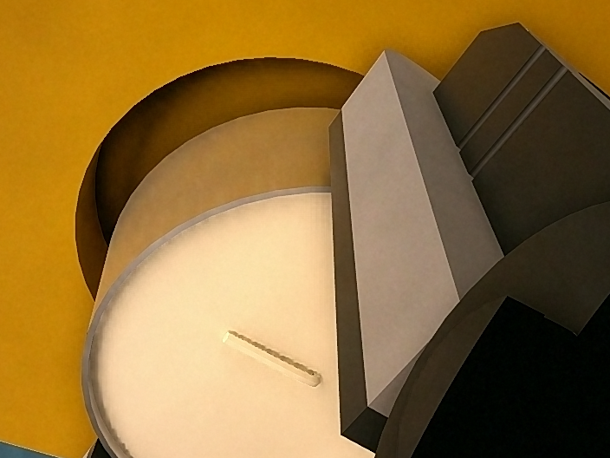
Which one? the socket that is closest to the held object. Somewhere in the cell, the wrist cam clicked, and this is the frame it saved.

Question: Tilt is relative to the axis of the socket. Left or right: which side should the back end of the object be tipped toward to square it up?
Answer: Left
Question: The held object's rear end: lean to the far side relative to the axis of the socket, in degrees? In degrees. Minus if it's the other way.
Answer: 0
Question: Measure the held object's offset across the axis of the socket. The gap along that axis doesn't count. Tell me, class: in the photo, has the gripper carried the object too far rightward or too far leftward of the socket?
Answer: It has carried it too far rightward.
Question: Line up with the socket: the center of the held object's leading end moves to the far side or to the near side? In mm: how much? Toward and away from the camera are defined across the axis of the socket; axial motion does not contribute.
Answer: Near side, 1.7 mm
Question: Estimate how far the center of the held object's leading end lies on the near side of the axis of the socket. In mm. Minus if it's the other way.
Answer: -1.7
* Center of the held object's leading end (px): (303, 286)
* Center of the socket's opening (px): (279, 255)
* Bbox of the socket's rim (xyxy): [75, 58, 478, 402]
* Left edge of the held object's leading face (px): (108, 291)
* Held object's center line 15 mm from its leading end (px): (316, 389)
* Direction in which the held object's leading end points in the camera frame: [-0.10, -0.57, 0.81]
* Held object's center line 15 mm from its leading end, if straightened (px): (304, 388)
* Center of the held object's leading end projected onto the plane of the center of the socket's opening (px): (303, 270)
